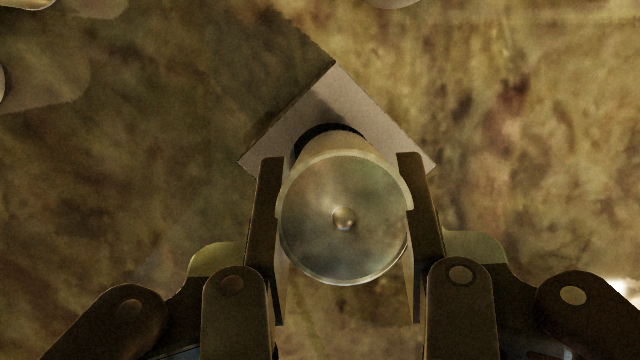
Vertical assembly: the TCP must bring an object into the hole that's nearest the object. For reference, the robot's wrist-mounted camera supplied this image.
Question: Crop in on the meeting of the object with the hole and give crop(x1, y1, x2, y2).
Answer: crop(180, 30, 450, 300)
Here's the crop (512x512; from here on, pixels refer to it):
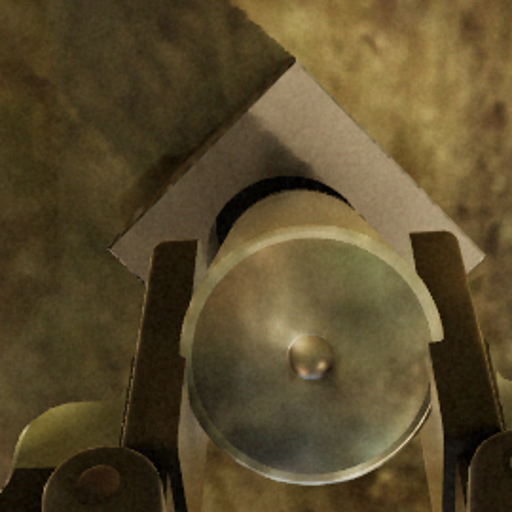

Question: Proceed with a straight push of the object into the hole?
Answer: No. Tilt the object's back end 5° down in the image, pivoting on its leading end. Shift the object 0.21 cm left. Then slide it straight in.

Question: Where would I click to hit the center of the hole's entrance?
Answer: (288, 257)

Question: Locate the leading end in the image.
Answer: (300, 270)

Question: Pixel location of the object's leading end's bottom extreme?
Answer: (299, 350)

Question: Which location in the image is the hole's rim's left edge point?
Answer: (206, 257)

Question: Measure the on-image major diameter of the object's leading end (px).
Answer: 163

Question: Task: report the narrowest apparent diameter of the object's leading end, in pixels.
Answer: 161

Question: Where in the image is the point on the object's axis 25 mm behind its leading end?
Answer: (302, 288)

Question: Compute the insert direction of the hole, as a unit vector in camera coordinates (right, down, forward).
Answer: [0.00, -0.23, 0.97]

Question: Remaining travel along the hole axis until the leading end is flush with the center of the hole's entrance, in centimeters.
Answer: Hard to tell when looking along the axis: probably 0.80 to 3.00 cm. A side view would help.

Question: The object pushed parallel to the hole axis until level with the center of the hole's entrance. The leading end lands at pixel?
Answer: (298, 258)

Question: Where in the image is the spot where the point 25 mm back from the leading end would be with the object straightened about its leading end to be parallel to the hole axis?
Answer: (304, 302)
